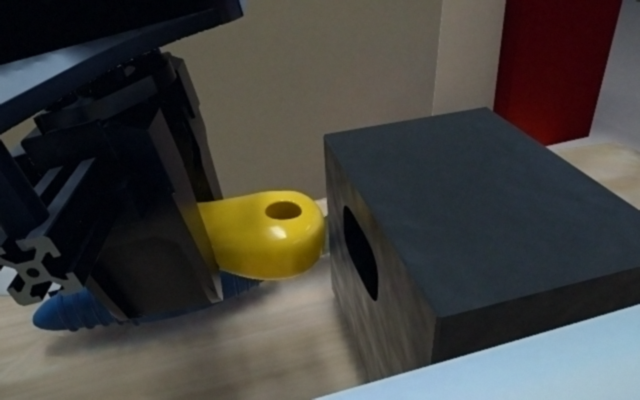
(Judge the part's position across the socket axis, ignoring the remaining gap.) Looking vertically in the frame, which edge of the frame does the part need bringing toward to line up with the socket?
The bottom edge
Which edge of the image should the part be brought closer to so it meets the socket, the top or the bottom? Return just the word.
bottom
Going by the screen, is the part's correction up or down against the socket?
The correction is down on the screen.
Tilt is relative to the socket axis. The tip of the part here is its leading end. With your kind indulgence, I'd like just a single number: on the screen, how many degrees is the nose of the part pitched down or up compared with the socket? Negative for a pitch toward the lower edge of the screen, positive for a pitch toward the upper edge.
-9°
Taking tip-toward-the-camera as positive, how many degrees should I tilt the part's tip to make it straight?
-5 degrees
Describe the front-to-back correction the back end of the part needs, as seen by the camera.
Leaning toward the camera
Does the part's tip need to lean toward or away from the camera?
It needs to lean away from the camera.
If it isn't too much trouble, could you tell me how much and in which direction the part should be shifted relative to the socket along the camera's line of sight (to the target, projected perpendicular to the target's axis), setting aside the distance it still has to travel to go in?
3.1 mm toward the camera
